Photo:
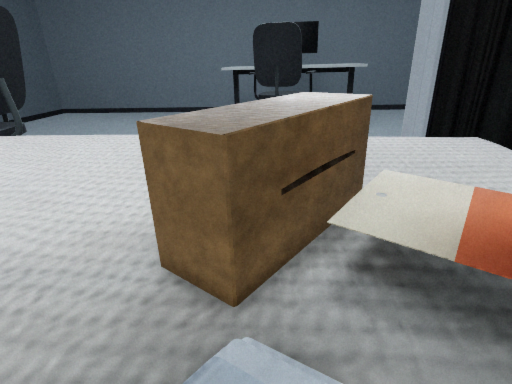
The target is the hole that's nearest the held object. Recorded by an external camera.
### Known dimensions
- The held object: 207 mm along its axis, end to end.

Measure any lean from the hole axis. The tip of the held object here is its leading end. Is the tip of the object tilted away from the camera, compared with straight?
No
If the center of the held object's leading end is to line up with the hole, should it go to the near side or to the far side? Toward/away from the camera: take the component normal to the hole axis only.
Near side
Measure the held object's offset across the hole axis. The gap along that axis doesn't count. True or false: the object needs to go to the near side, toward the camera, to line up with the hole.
True
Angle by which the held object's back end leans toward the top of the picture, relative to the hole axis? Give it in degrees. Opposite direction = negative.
-1.1
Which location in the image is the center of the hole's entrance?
[324, 167]
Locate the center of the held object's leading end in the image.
[360, 190]
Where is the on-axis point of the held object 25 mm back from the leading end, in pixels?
[424, 206]
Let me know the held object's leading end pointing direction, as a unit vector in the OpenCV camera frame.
[-0.80, -0.24, 0.55]
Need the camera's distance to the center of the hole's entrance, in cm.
14.6 cm
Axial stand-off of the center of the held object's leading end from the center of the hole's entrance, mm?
17.3 mm
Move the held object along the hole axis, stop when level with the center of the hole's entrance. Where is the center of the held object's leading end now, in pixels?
[324, 182]
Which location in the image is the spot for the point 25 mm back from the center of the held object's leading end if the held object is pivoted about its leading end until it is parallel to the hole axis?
[424, 205]
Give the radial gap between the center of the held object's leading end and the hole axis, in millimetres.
7.6
